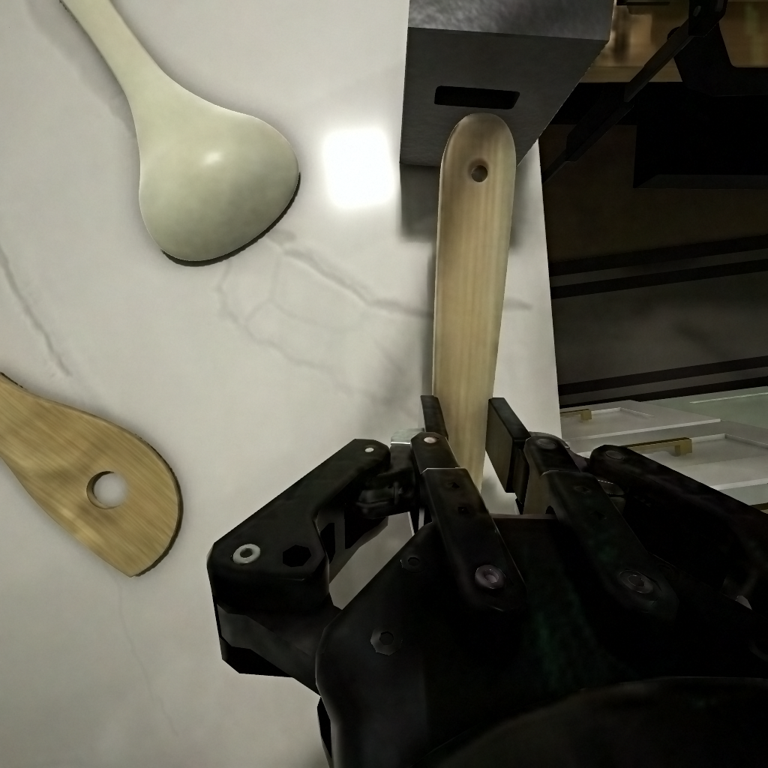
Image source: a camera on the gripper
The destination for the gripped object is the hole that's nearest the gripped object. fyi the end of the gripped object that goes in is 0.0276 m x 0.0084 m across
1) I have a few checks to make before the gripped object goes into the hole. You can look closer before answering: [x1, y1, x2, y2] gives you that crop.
[310, 40, 660, 390]
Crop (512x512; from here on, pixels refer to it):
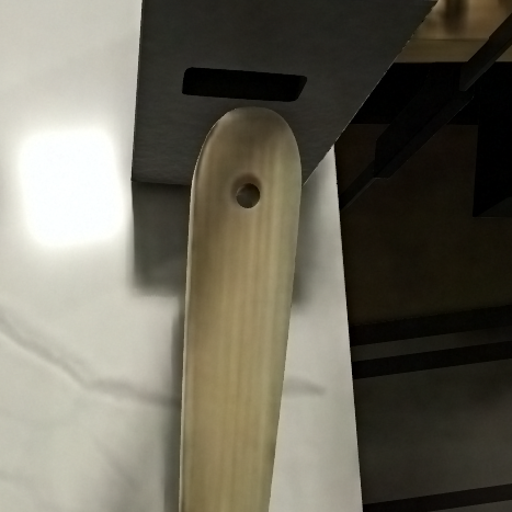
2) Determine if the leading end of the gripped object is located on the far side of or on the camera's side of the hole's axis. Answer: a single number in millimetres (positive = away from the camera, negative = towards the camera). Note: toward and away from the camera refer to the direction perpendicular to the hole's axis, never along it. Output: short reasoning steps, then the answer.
Leading end at [251, 112], hole at [242, 85]
Gap along the axis ≈ 7.7 mm
Pushed straight in, it lands at [254, 79]
Its miss has a component of 5.2 px towards the camera
Scale that way ≈ 2.45 px/mm
Offset = 5.2 / 2.45 = 2.1 mm
=> -2.1
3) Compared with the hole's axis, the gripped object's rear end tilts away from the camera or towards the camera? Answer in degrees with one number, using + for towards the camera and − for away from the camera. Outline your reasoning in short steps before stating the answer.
Leading end at [251, 112]
50 mm back along its center line: [234, 316]
If it were straight, that would be at [233, 314]
The difference has a component of 3.0 px away from the camera
At about 0.88 px/mm, that's 3.0 / 0.88 = 3.4 mm
Its rear end leans asin(3.4 / 50) = 4° that way, so its leading end points towards the camera
=> -4
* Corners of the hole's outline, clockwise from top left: [185, 66], [310, 75], [295, 102], [180, 94]
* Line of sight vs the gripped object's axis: 66°
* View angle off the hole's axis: 60°
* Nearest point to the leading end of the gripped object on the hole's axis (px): [240, 117]
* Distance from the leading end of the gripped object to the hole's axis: 3.5 mm
